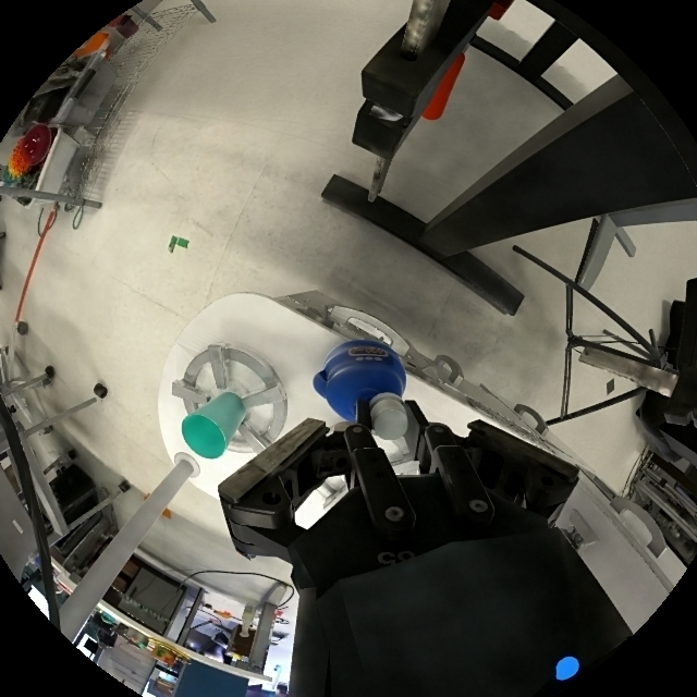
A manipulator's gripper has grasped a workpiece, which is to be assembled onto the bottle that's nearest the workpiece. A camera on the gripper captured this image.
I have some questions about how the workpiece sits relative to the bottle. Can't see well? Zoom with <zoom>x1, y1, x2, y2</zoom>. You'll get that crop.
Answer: <zoom>320, 350, 430, 460</zoom>
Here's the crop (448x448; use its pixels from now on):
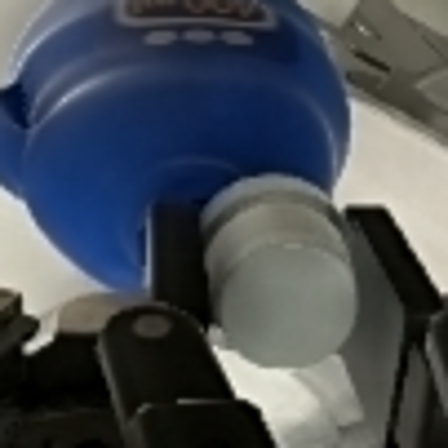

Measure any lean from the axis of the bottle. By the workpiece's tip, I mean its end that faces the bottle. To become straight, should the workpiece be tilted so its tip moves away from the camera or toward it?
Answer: It should be tilted so its tip moves toward the camera.

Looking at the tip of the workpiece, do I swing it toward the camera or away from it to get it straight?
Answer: Toward

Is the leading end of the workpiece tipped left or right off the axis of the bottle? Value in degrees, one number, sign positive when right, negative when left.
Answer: -2
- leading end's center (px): (269, 253)
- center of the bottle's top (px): (198, 251)
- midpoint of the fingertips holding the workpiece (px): (264, 262)
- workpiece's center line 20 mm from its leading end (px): (284, 298)
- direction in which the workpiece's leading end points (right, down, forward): [0.02, -0.08, 1.00]
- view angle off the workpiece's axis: 19°
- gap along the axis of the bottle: 6.3 mm
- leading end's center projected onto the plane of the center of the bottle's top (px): (265, 235)
